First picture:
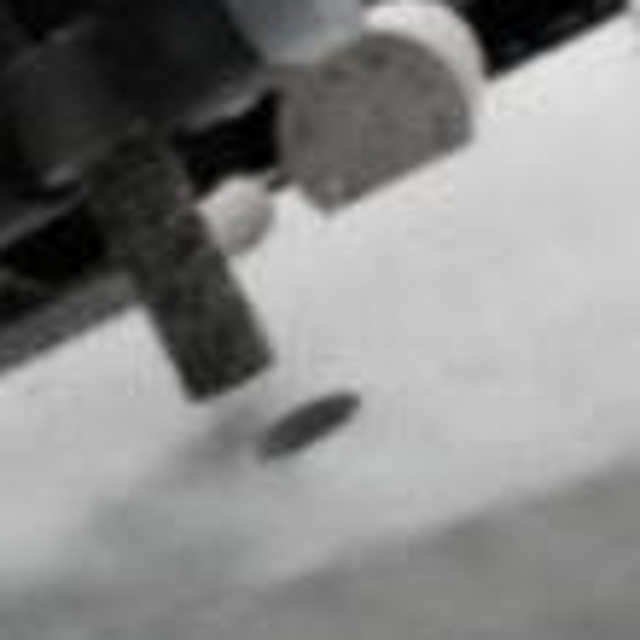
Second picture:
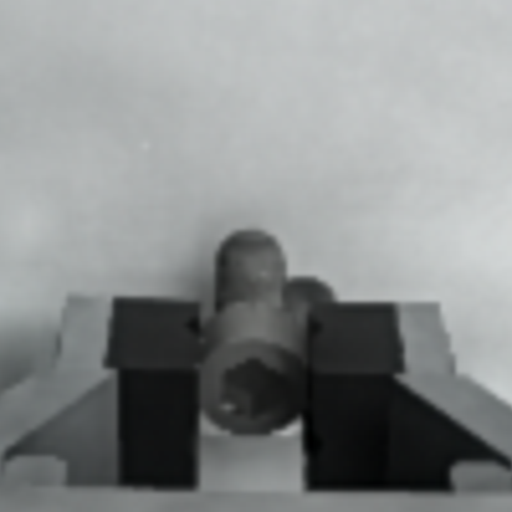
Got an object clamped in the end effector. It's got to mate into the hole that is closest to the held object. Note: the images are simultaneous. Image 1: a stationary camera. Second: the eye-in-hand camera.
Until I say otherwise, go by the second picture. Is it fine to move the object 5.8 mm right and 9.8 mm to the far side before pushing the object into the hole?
No. Swing the object's back end 9.0° to the far side, pivoting on its leading end. Then make that move, and guide it straight in.

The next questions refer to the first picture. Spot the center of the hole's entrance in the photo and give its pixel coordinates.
(299, 426)

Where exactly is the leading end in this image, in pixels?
(234, 382)

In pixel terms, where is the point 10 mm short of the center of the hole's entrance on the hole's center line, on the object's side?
(232, 302)

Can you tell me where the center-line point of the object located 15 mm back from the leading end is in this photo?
(147, 210)

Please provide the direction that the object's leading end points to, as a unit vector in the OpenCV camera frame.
[0.46, 0.88, 0.12]

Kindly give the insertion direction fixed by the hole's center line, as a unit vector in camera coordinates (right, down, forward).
[0.49, 0.83, 0.27]

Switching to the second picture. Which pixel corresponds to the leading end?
(250, 259)

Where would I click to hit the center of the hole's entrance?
(300, 306)

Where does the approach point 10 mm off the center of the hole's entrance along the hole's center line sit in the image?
(304, 359)

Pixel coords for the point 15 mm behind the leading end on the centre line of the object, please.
(251, 324)

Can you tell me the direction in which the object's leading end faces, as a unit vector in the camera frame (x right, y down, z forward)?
[-0.10, -0.42, 0.90]

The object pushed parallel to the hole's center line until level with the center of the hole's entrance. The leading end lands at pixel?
(250, 246)

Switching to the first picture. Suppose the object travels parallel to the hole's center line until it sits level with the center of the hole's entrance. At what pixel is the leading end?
(248, 408)

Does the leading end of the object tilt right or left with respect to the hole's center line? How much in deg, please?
2.1° left
